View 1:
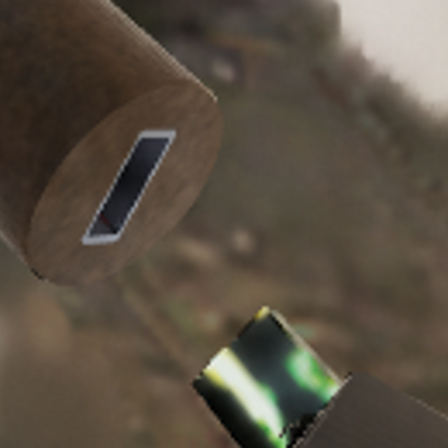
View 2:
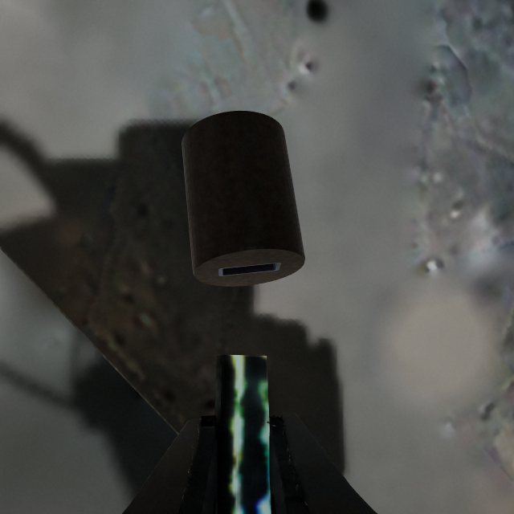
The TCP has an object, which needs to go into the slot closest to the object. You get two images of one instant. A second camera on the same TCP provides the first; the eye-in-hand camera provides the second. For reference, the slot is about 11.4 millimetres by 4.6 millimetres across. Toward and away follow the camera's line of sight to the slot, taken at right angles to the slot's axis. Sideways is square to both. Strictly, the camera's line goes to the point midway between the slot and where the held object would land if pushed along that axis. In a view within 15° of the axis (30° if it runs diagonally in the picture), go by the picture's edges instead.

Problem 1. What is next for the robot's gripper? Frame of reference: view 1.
Tilt the object's back end 4 deg right and 6 deg towards the camera, pivoting on its leading end. Turn it 20 deg counterclockwise, as seen from its back end. Move the object 3.4 mm right and 1.6 mm towards the camera. Then push it straight in.
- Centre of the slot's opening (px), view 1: [128, 187]
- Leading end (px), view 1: [233, 347]
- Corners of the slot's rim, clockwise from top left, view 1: [140, 137], [171, 137], [118, 234], [86, 236]
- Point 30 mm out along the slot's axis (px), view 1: [352, 410]
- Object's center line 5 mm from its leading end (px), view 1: [270, 390]
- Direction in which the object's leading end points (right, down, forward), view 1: [-0.59, -0.58, 0.56]
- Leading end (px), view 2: [241, 355]
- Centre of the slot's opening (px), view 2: [249, 269]
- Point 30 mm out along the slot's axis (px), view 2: [268, 417]
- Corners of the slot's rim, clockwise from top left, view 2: [222, 268], [277, 263], [275, 270], [222, 275]
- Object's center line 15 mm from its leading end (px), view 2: [242, 435]
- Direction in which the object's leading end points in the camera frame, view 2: [-0.01, -0.96, 0.29]
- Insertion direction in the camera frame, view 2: [-0.12, -0.93, 0.34]
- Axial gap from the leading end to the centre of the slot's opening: 17.8 mm
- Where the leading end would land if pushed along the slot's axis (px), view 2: [232, 270]
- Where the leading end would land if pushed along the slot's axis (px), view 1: [109, 219]
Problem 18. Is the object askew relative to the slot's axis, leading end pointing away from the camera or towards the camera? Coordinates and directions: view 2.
Towards
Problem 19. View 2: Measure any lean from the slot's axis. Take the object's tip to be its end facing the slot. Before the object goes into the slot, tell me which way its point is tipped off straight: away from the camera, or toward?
Toward
